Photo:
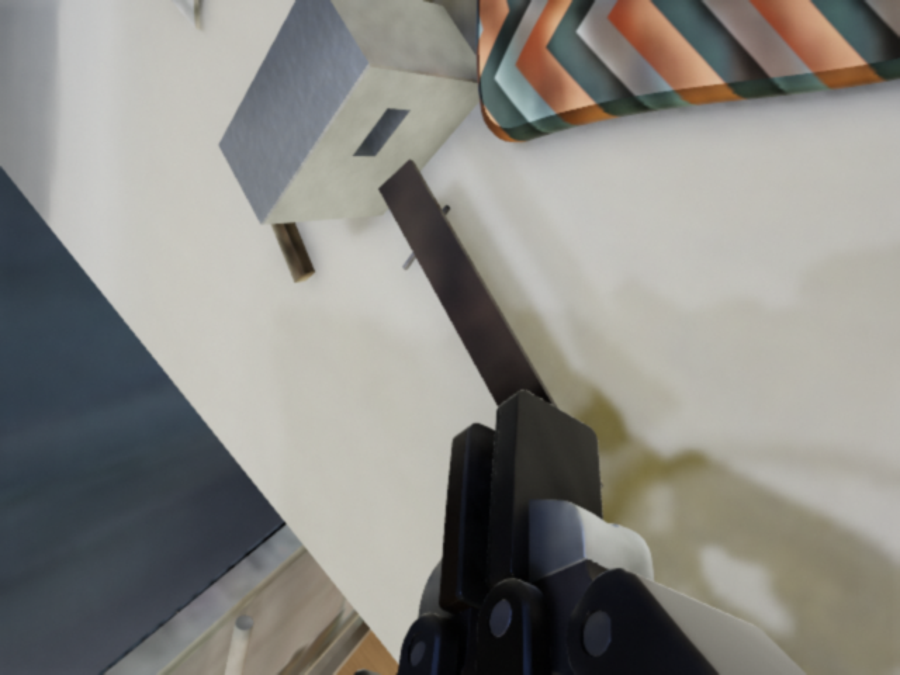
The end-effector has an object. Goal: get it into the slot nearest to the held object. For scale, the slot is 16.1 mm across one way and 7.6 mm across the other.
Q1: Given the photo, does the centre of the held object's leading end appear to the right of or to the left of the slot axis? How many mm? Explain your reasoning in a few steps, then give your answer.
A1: Leading end at [395, 174], slot at [381, 133]
Gap along the axis ≈ 10.6 mm
Pushed straight in, it lands at [374, 139]
Its miss has a component of 8.7 px left
Scale that way ≈ 4.2 px/mm
Offset = 8.7 / 4.2 = 2.1 mm
Answer: left, 2.1 mm
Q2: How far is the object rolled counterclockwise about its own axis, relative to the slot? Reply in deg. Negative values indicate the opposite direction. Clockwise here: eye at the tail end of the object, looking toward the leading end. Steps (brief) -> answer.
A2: Across its leading end, its midline runs from [379, 187] to [411, 160]
Matched to the slot, that would run from [383, 188] to [407, 159]
So it's rolled about 19° clockwise
Answer: -19
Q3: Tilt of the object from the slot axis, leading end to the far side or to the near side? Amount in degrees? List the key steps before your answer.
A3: If it were straight, the object would be seen about 64° from end-on
It's seen about 62° from end-on
Its tail end leans 64 - 62 = 2° to the near side, so its leading end points to the far side
Answer: far side, 2 degrees
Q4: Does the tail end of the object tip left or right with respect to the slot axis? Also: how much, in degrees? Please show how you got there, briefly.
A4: Leading end at [395, 174]
50 mm back along its center line: [500, 355]
If it were straight, that would be at [503, 354]
The difference has a component of 2.9 px left
At about 4.57 px/mm, that's 2.9 / 4.57 = 0.6 mm
Its tail end leans asin(0.6 / 50) = 1° that way, so its leading end points right
Answer: left, 1 degree
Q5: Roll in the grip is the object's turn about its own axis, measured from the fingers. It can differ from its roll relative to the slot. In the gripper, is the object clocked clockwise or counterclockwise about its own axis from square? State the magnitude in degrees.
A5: clockwise, 18 degrees
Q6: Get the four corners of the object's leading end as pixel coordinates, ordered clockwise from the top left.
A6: [376, 186], [409, 159], [413, 161], [381, 188]
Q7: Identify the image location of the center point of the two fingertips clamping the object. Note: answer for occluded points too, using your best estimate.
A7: [524, 432]
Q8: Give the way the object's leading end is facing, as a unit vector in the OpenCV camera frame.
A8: [-0.48, -0.85, 0.23]
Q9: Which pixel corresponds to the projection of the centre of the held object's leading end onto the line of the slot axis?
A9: [402, 168]
